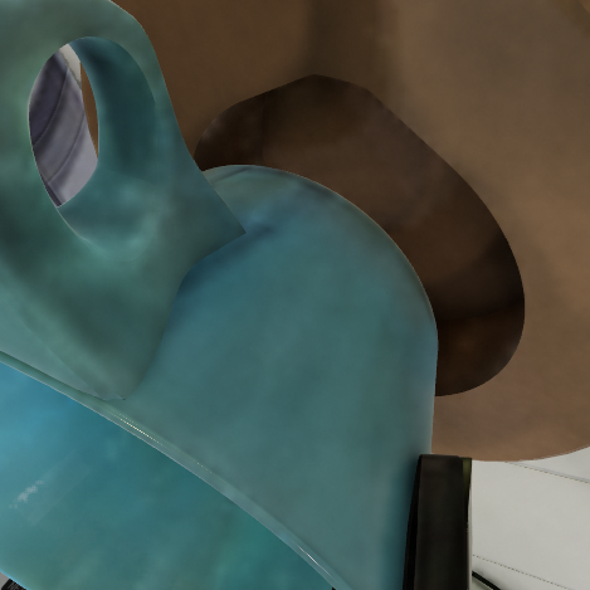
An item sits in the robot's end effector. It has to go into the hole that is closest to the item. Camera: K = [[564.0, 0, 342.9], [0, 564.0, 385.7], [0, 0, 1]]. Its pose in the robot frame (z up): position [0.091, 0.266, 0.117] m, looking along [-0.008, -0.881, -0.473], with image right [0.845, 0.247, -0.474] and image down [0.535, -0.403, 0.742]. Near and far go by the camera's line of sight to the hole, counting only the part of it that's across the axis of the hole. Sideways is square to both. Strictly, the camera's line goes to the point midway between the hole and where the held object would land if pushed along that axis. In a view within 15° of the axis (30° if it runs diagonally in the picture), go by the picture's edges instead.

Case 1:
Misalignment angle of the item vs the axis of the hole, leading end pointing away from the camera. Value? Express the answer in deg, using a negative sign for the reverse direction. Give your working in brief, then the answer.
If it were straight, the item would be seen about 58° from end-on
It's seen about 47° from end-on
Its rear end leans 58 - 47 = 11° towards the camera, so its leading end points away from the camera
Answer: 11

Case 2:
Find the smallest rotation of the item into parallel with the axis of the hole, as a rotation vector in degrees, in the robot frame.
[11, -2, 0]

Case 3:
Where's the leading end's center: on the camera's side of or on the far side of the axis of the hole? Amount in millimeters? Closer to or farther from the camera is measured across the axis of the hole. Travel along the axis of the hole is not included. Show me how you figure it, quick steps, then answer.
Leading end at (292, 310), hole at (342, 276)
Gap along the axis ≈ 12.1 mm
Pushed straight in, it lands at (319, 275)
Its miss has a component of 13.1 px away from the camera
Scale that way ≈ 2.62 px/mm
Offset = 13.1 / 2.62 = 5.0 mm
Answer: far side, 5.0 mm

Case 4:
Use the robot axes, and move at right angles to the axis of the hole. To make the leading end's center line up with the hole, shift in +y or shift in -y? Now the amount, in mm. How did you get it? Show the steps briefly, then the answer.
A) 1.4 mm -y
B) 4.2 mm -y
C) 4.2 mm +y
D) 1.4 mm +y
Move right ≈ 4.4 mm, along [0.99, -0.16, 0.00]
Move away from the camera ≈ -5.0 mm, along [-0.16, -0.99, 0.00]
y: 4.4 × -0.16 + -5.0 × -0.99 = 4.2 mm
Answer: C

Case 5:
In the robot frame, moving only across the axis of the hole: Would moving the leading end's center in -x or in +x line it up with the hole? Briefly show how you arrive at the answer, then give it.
Move right ≈ 4.4 mm, along [0.99, -0.16, 0.00]
Move away from the camera ≈ -5.0 mm, along [-0.16, -0.99, 0.00]
x: 4.4 × 0.99 + -5.0 × -0.16 = 5.2 mm
Answer: +x

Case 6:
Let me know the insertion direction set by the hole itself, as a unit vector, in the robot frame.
[0.00, 0.00, -1.00]
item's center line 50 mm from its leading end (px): (158, 486)
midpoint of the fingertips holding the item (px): (416, 491)
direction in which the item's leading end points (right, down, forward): [0.39, -0.67, 0.63]
